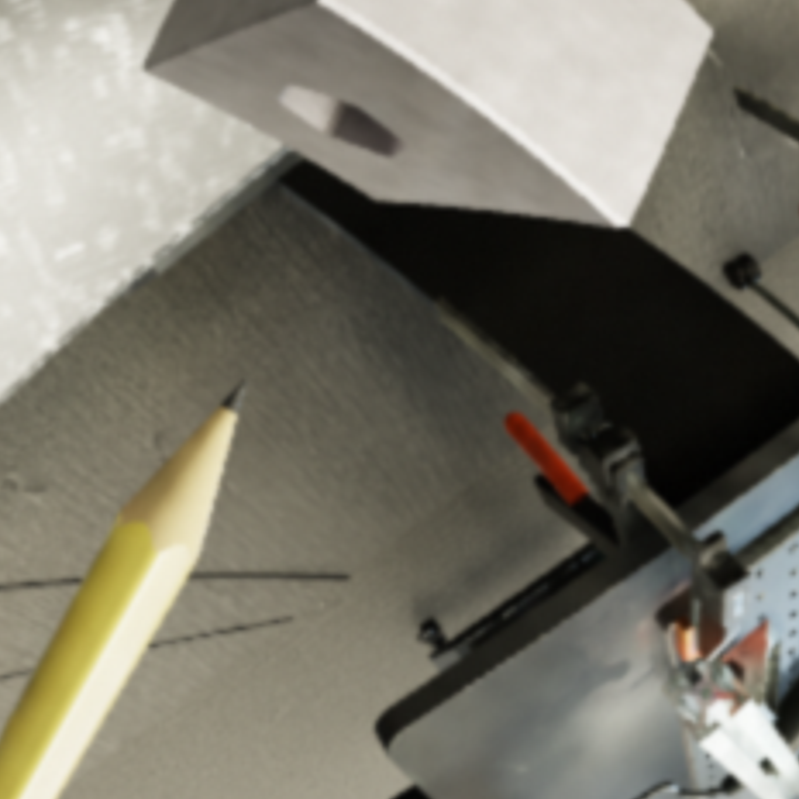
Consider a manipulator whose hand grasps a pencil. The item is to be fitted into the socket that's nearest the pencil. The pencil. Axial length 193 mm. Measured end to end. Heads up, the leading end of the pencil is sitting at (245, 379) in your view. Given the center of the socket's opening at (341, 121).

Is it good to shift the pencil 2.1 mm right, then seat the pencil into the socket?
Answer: No. That move goes the wrong way. Swing the pencil's tail end 3.4 degrees right, pivoting on its leading end. Move the pencil 2.1 mm left. Then push it straight in.
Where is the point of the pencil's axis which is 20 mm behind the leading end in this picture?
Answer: (133, 578)
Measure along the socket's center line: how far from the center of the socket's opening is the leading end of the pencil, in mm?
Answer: 24.4 mm
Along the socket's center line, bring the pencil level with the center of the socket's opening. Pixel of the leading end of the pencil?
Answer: (365, 133)
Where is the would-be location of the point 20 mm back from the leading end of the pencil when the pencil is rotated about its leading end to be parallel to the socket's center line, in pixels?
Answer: (145, 583)
